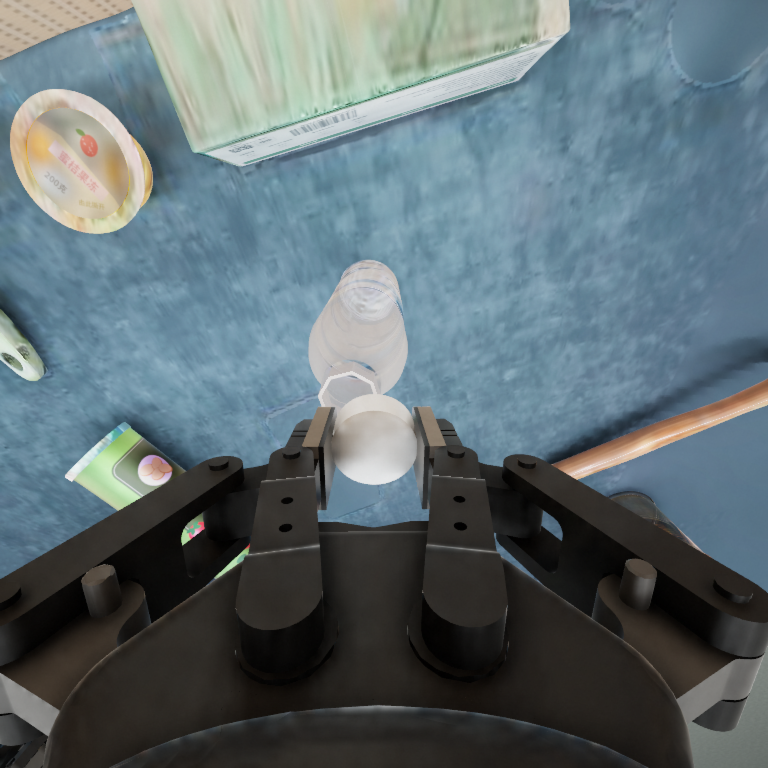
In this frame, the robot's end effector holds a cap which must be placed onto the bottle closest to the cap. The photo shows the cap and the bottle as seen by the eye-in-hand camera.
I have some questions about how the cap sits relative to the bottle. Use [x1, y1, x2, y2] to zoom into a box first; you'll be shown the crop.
[260, 330, 430, 500]
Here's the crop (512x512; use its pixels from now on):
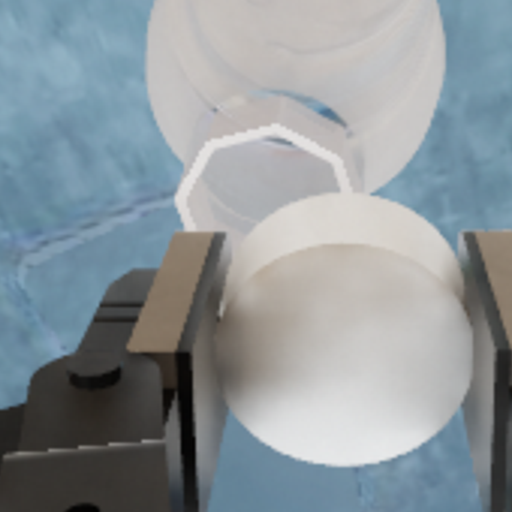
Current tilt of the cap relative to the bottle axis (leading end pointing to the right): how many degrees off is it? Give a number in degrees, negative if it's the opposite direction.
-1
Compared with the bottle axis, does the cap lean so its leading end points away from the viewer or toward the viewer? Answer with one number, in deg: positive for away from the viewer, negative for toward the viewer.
0
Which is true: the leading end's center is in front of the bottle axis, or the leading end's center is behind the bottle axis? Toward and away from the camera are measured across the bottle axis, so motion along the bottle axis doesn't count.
Behind
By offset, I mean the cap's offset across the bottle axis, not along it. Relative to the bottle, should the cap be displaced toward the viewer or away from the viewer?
Toward the viewer
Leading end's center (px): (344, 302)
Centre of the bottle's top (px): (267, 209)
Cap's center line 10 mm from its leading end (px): (344, 345)
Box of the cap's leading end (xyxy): [224, 193, 464, 402]
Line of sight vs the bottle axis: 26°
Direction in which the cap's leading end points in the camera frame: [-0.02, -0.40, 0.91]
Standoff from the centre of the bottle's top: 14.1 mm
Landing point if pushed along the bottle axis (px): (347, 249)
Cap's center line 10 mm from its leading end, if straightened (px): (342, 344)
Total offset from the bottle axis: 12.2 mm
